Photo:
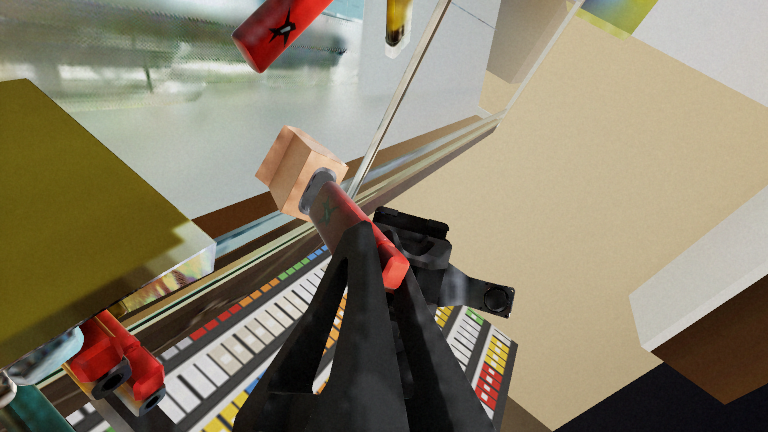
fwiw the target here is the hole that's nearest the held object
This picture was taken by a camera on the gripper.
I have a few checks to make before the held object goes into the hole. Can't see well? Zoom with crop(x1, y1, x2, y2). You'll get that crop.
crop(260, 120, 380, 240)
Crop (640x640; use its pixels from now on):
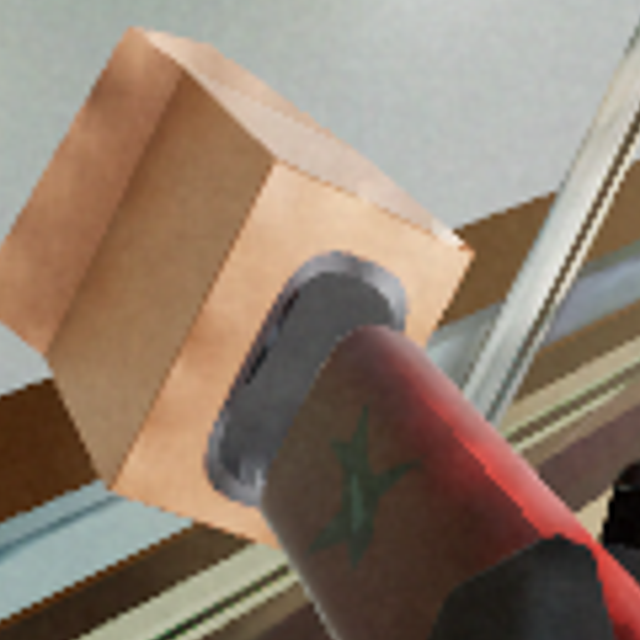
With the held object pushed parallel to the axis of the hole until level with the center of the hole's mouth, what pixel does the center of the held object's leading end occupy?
(281, 355)
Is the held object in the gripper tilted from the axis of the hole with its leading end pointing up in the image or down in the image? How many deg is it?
0°
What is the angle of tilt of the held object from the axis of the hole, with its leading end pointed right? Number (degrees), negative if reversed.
+1
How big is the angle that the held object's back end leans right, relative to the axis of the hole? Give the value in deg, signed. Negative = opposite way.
-1
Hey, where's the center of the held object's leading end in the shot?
(336, 427)
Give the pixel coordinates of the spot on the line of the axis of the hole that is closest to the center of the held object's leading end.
(363, 458)
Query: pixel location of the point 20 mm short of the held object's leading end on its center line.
(398, 511)
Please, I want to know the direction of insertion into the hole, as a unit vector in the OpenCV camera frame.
[-0.43, -0.41, 0.80]
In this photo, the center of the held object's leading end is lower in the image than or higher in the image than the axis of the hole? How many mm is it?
Higher, 3.9 mm
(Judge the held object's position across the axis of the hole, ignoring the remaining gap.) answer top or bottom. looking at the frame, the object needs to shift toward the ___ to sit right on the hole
bottom
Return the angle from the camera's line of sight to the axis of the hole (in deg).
26°
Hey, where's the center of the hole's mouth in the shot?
(307, 385)
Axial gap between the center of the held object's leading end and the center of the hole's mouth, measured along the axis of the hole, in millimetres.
20.5 mm
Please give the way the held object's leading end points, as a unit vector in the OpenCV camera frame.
[-0.42, -0.42, 0.81]
